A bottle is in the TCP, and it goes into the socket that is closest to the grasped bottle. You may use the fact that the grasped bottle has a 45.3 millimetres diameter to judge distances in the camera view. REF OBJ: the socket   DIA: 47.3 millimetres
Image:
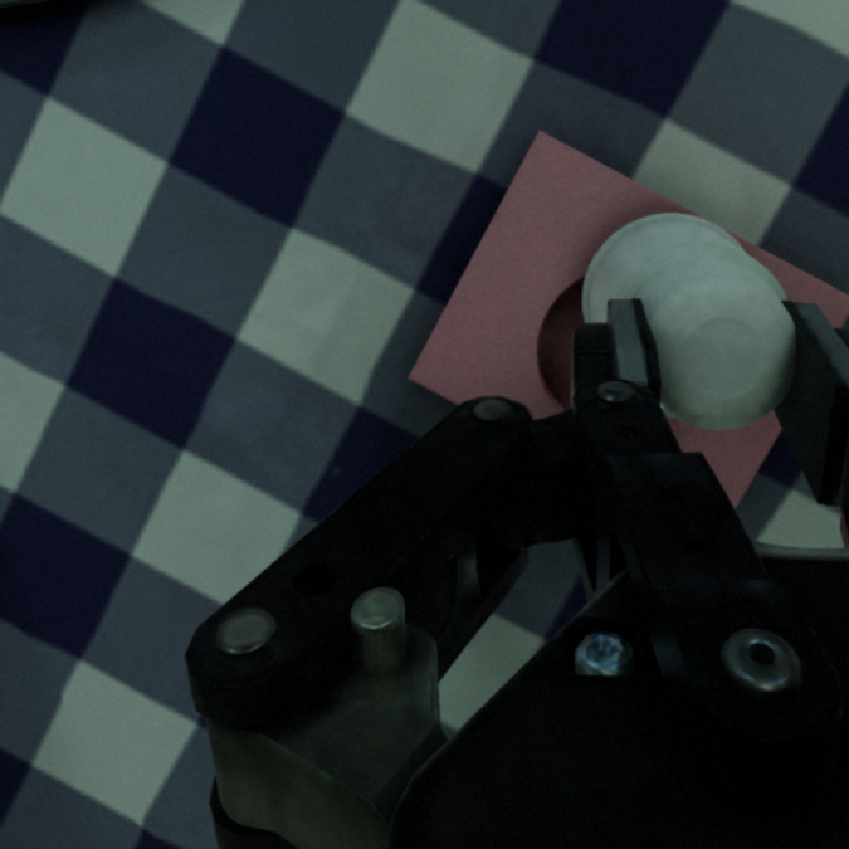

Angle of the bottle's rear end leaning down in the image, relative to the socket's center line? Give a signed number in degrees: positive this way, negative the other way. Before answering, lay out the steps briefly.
Leading end at (668,299)
50 mm back along its center line: (702,335)
If it were straight, that would be at (703,326)
The difference has a component of 9.1 px down in the image
At about 4.89 px/mm, that's 9.1 / 4.89 = 1.9 mm
Its rear end leans asin(1.9 / 50) = 2° that way, so its leading end points up in the image
Final answer: +2
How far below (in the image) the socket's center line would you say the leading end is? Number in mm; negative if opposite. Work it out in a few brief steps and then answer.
Leading end at (668,299), socket at (624,354)
Gap along the axis ≈ 3.4 mm
Pushed straight in, it lands at (666,297)
Its miss has a component of 56.9 px up in the image
Scale that way ≈ 3.72 px/mm
Offset = 56.9 / 3.72 = 15.3 mm
Final answer: -15.3
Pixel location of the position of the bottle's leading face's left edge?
(581,298)
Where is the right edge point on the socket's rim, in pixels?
(714,355)
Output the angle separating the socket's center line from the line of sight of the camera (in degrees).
11°
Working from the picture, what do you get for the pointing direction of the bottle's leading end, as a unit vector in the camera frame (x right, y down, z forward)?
[0.07, -0.12, 0.99]
